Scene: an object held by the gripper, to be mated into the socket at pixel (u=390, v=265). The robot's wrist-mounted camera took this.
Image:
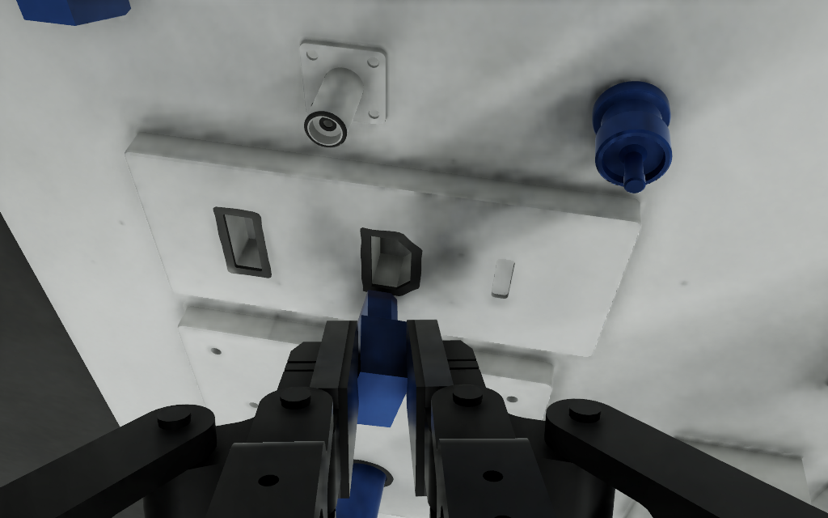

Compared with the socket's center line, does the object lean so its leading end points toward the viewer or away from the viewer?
away
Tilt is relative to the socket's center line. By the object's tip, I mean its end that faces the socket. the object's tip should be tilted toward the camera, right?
yes
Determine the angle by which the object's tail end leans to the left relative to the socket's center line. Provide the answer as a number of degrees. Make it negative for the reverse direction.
-11
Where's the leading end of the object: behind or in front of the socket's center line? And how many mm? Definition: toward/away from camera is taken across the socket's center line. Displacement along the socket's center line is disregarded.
15.7 mm behind
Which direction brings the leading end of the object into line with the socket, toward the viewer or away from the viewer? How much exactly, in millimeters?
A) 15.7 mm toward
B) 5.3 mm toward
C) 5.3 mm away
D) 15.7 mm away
A
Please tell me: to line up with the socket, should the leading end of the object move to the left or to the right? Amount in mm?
0.5 mm right
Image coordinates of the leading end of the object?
(376, 313)
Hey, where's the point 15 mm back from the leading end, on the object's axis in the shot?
(376, 360)
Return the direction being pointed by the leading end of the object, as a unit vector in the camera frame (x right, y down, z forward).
[-0.04, -0.71, 0.70]
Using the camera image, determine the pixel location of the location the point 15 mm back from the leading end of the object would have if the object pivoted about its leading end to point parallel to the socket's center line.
(363, 361)
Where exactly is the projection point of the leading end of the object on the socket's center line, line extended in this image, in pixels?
(388, 275)
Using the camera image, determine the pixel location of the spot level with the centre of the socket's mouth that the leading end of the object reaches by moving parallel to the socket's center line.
(378, 302)
